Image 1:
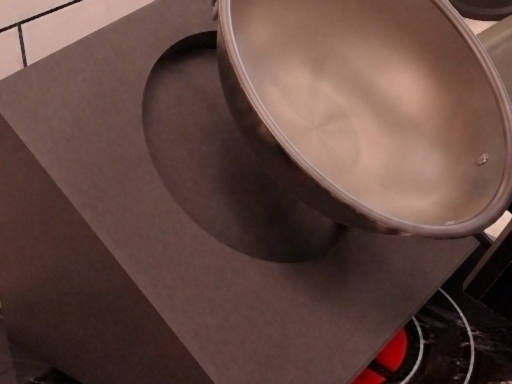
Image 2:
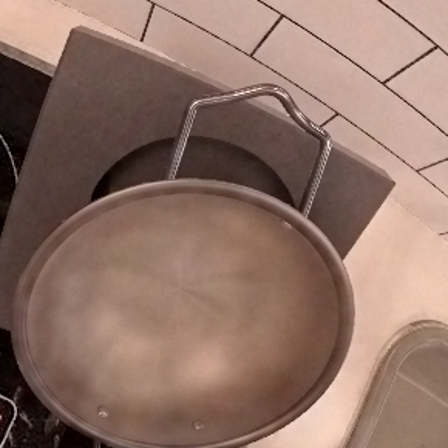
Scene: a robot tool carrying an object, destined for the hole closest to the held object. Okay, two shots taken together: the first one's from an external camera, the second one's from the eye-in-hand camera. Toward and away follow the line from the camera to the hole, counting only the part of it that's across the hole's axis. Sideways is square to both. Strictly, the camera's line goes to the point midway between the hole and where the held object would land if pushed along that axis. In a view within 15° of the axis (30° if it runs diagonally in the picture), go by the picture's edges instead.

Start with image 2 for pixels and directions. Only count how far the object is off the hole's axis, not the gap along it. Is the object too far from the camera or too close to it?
Too far from the camera, by 6.7 mm.
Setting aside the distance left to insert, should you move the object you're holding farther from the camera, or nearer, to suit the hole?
Nearer
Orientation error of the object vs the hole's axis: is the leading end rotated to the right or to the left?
left
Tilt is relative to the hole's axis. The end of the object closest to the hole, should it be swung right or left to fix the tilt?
It should be swung right.
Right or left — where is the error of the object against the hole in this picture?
Left
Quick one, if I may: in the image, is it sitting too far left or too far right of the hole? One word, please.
left
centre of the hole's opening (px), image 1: x=260, y=142
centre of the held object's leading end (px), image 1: x=312, y=129
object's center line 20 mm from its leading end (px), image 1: x=355, y=91
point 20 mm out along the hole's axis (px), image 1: x=296, y=109
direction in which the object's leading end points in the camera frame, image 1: [-0.54, 0.48, 0.69]
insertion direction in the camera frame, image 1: [-0.51, 0.42, 0.75]
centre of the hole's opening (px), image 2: x=191, y=241
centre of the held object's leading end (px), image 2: x=180, y=286
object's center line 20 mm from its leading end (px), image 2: x=183, y=322
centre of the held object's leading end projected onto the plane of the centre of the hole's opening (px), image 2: x=182, y=257
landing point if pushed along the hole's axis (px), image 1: x=275, y=161
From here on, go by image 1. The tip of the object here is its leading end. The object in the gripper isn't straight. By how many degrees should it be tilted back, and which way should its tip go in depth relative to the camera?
5°, tip away from the camera
